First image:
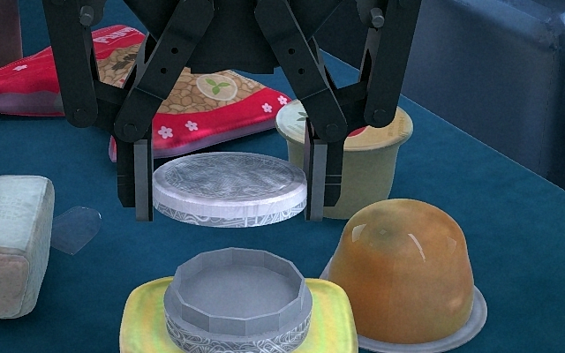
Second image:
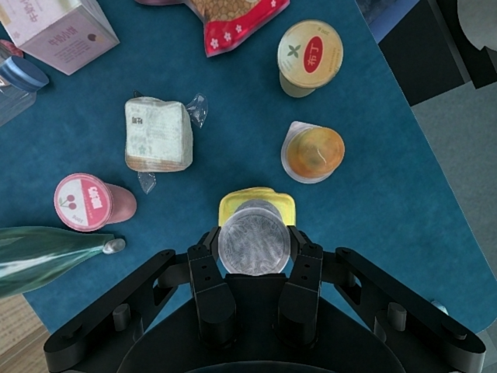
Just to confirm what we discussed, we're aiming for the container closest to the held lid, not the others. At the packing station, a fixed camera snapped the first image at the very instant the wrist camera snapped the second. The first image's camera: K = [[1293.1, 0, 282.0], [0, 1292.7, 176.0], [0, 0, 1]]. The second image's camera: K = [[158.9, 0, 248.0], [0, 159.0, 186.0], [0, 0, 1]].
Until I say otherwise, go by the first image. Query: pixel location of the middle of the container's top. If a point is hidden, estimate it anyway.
(238, 282)

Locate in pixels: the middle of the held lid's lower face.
(229, 198)

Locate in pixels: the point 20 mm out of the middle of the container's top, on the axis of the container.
(239, 240)

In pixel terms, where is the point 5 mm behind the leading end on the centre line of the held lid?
(229, 186)

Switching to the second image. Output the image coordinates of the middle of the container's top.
(257, 227)

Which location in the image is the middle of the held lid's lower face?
(254, 241)

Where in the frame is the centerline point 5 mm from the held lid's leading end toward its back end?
(254, 243)

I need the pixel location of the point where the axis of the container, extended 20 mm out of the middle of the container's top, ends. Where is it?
(257, 233)

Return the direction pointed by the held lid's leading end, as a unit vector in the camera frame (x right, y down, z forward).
[0.02, 0.07, 1.00]

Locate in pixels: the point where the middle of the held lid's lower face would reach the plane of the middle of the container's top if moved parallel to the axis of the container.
(253, 227)

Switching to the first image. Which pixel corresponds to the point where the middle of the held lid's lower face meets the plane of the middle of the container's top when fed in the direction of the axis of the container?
(228, 281)

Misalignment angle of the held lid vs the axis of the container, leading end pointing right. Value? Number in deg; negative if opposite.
0

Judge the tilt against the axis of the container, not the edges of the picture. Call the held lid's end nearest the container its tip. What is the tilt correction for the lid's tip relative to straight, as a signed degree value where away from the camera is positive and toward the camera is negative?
+8°

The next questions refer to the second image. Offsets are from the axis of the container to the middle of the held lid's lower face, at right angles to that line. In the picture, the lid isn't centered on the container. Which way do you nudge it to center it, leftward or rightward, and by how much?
Rightward, 4.0 mm

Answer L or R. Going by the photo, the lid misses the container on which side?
L
